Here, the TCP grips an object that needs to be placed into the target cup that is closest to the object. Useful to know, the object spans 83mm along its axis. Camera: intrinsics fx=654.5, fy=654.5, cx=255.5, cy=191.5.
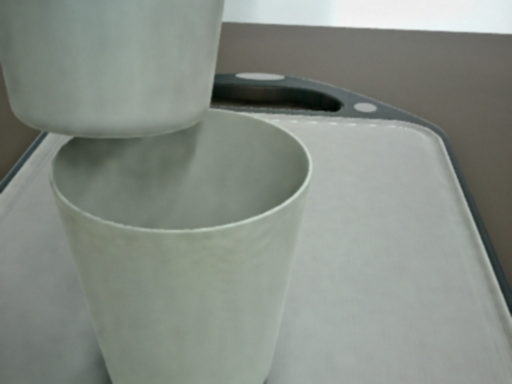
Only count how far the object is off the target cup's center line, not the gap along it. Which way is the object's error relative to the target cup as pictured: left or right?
Left

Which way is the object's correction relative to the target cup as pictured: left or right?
Right

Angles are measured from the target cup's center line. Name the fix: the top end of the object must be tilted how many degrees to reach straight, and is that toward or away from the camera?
12 degrees toward the camera

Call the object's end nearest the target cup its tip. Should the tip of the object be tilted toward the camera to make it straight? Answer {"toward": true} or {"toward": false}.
{"toward": false}

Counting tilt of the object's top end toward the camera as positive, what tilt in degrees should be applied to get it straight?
12°

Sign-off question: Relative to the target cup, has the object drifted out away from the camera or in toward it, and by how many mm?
Out away from the camera, 14 mm

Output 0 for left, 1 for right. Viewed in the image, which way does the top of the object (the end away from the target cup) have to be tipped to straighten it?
0

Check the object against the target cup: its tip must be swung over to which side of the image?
Right
